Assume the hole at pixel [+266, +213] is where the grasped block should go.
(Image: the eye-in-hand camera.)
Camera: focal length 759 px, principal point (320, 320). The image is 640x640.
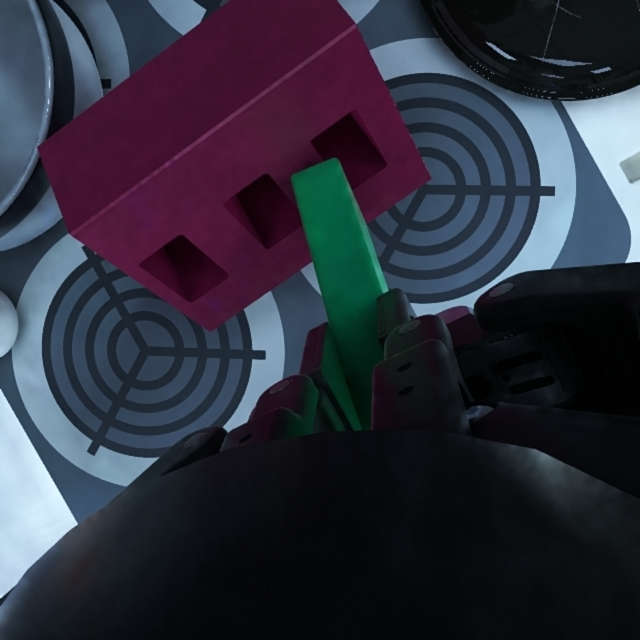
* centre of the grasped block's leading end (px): (328, 197)
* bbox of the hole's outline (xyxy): [221, 171, 308, 250]
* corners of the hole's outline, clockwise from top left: (221, 204), (266, 171), (308, 221), (267, 250)
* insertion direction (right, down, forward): [-0.42, -0.75, 0.51]
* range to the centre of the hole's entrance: 23.2 cm
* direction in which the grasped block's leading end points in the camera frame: [-0.20, -0.76, 0.61]
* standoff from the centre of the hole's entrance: 6 mm
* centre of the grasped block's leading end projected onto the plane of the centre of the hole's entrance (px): (319, 183)
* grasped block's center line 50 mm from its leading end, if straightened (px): (409, 323)

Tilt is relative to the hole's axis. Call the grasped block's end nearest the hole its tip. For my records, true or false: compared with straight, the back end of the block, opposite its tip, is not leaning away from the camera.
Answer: True

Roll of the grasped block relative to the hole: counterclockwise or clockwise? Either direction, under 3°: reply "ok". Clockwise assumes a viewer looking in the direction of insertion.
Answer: clockwise

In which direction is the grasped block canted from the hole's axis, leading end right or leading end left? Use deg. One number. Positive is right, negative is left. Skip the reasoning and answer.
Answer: 11

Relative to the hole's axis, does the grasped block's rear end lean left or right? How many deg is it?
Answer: left, 11°

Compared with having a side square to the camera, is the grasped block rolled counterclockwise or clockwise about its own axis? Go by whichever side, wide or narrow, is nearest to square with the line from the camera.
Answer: counterclockwise

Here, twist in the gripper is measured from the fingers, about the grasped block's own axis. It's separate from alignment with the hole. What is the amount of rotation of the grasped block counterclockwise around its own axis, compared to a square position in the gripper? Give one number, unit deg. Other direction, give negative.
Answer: -6
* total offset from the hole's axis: 18 mm
